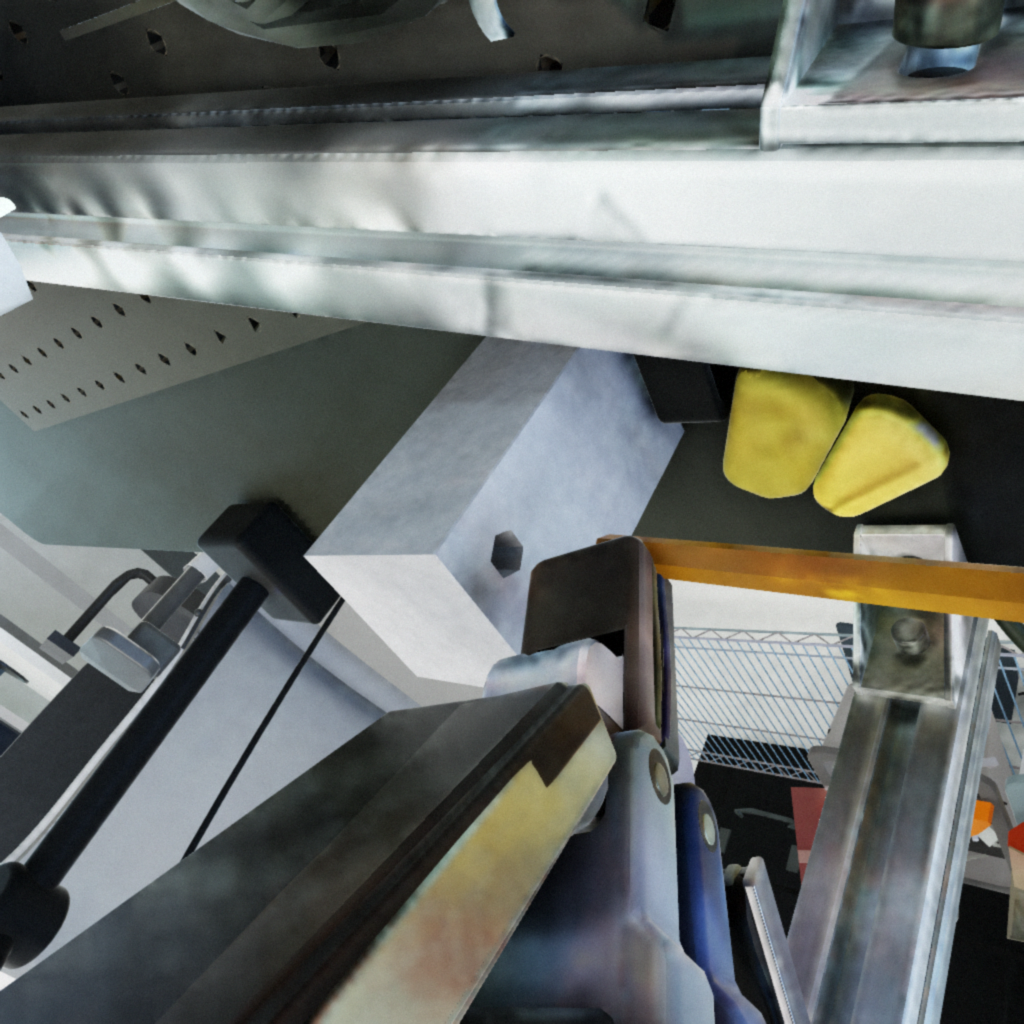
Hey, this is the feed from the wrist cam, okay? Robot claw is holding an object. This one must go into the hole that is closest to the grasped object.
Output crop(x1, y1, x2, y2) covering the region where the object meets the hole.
crop(360, 370, 760, 770)
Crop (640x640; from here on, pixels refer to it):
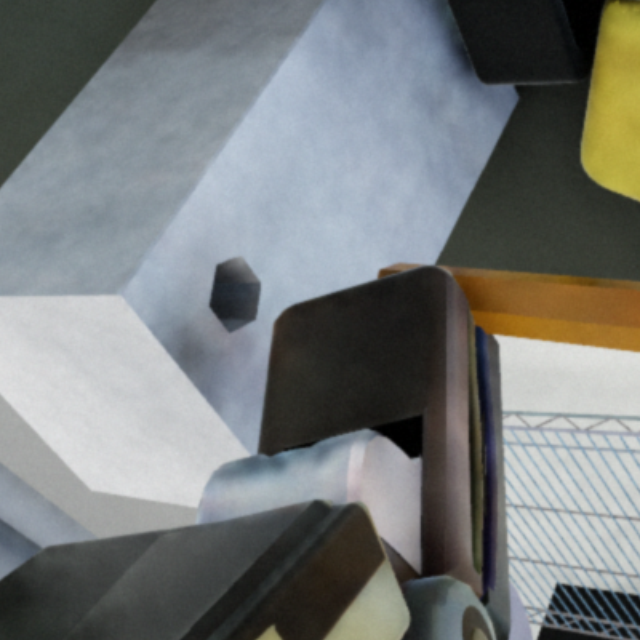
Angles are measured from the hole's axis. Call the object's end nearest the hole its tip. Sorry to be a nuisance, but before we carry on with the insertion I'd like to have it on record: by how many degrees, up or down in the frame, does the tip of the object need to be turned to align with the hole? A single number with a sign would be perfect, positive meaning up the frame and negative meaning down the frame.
-5°
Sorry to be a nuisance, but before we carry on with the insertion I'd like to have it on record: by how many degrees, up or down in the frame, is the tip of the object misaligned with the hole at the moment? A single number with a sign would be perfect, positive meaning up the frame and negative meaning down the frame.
+5°
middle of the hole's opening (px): (235, 294)
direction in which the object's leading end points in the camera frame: [-0.70, -0.04, 0.71]
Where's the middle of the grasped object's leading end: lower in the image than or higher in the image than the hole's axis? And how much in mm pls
0 mm
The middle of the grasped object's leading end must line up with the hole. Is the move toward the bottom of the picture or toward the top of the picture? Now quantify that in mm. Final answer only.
0 mm
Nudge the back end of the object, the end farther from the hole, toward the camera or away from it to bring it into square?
Away from it
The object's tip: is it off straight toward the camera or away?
Away, by 3°.
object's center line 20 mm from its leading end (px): (537, 306)
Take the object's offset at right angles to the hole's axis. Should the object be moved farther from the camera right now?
Yes
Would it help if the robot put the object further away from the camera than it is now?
Yes
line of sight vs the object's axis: 52 deg
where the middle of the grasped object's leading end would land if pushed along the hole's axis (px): (211, 293)
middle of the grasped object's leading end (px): (388, 291)
